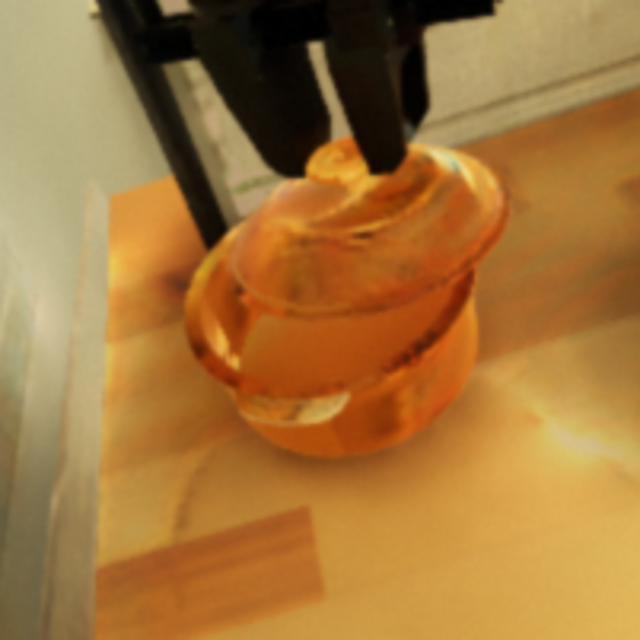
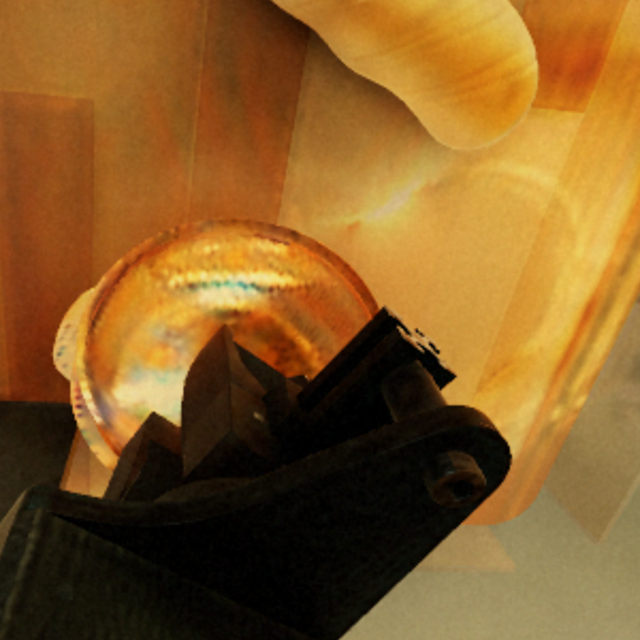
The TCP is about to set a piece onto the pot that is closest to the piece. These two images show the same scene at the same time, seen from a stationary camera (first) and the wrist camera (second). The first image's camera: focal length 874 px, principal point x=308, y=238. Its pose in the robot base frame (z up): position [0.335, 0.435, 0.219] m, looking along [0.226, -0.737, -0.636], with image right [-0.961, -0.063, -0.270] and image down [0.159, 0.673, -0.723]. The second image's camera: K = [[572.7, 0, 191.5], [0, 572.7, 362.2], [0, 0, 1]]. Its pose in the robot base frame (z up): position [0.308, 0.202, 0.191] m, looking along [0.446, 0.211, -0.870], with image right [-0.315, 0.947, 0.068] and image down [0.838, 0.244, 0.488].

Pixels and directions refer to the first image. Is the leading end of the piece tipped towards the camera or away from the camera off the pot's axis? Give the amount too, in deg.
Towards, 9°
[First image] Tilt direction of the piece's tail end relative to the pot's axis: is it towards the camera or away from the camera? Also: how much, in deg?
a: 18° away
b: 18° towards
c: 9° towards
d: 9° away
d
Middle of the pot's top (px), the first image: x=325, y=277
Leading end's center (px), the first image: x=364, y=227
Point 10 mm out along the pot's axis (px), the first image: x=316, y=253
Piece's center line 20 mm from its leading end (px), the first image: x=345, y=168
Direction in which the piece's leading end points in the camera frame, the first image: [0.30, 0.81, 0.51]
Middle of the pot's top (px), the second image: x=219, y=393
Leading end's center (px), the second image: x=229, y=371
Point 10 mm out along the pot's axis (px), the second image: x=223, y=412
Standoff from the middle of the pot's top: 13 mm
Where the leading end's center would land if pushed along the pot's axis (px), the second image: x=223, y=348
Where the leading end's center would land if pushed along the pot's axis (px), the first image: x=375, y=259
